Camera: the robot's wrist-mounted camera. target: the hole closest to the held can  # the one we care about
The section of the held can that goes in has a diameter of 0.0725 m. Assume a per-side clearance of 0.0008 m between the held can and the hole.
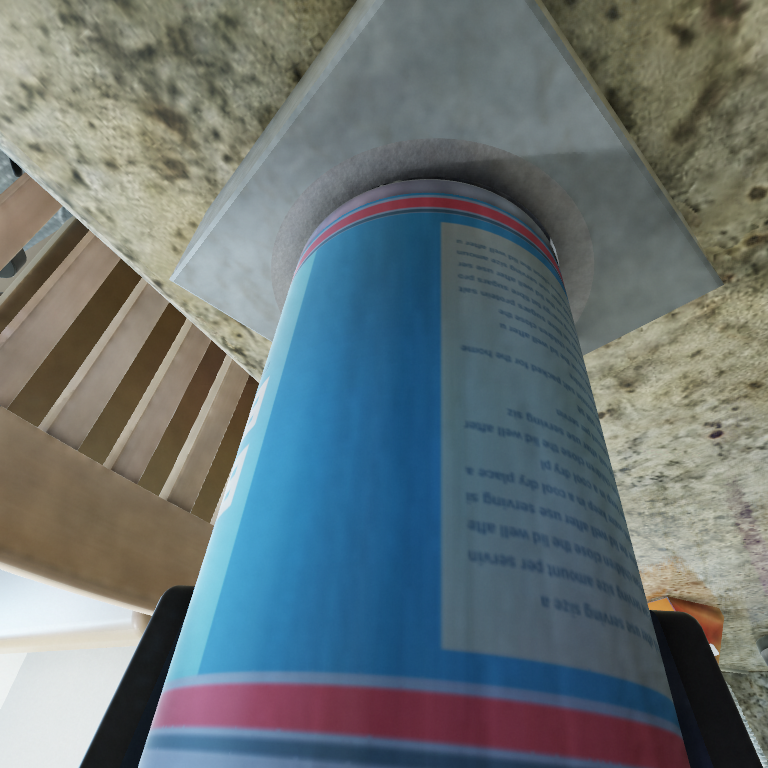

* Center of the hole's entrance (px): (427, 298)
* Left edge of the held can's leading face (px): (300, 299)
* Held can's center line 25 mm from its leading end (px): (422, 365)
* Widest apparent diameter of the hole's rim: 258 px
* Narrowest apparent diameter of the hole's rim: 203 px
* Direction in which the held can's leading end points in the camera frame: [0.08, -0.76, 0.64]
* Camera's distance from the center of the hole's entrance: 14.5 cm
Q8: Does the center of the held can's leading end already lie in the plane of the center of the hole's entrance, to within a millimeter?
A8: No
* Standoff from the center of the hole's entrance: 0.005 m
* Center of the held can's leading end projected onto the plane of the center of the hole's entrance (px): (424, 289)
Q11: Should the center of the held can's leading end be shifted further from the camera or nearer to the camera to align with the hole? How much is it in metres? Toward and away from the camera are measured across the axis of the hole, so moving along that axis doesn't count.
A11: 0.004 m further
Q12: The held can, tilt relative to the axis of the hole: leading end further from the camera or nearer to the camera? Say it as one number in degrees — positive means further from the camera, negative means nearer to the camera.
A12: +0.6
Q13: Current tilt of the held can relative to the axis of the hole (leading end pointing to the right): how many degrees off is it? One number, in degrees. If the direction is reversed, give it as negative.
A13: +0.6
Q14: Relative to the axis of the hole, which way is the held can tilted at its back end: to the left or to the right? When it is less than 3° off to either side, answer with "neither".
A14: neither
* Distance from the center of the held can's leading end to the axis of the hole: 0.004 m
